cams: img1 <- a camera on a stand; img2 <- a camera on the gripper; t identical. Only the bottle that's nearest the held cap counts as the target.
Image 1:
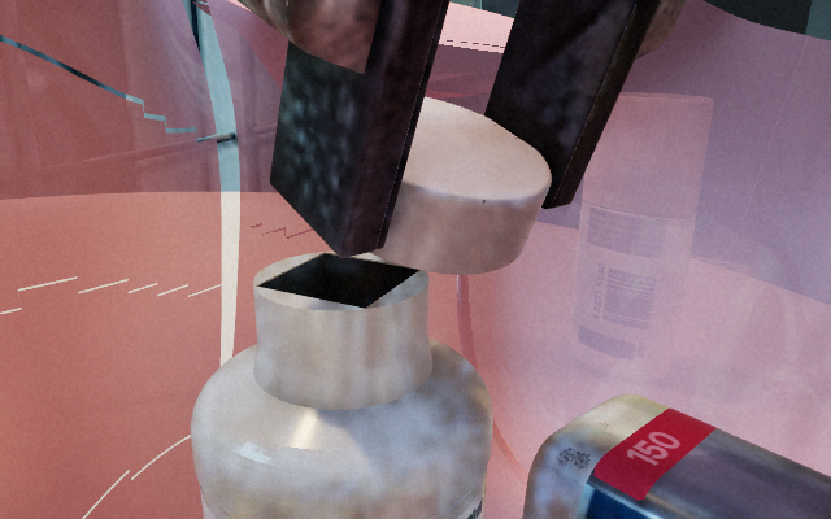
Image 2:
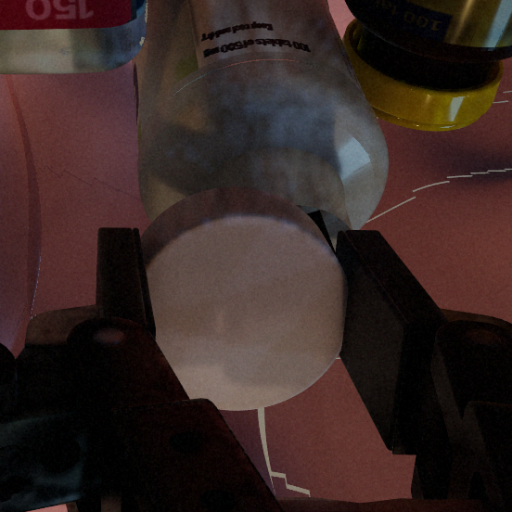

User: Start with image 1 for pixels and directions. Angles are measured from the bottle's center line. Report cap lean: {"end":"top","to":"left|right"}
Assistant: {"end":"top","to":"right"}
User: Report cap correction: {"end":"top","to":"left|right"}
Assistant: {"end":"top","to":"left"}
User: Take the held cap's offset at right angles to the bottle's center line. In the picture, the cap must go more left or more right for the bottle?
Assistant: More left
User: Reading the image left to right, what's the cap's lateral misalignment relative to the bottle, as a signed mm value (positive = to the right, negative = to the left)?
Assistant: +13.4 mm
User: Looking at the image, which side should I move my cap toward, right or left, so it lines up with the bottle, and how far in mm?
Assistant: Left, 13.4 mm
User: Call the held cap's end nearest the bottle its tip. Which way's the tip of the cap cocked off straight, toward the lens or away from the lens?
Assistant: Away
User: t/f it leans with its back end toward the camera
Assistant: true
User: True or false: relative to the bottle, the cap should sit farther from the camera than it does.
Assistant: False
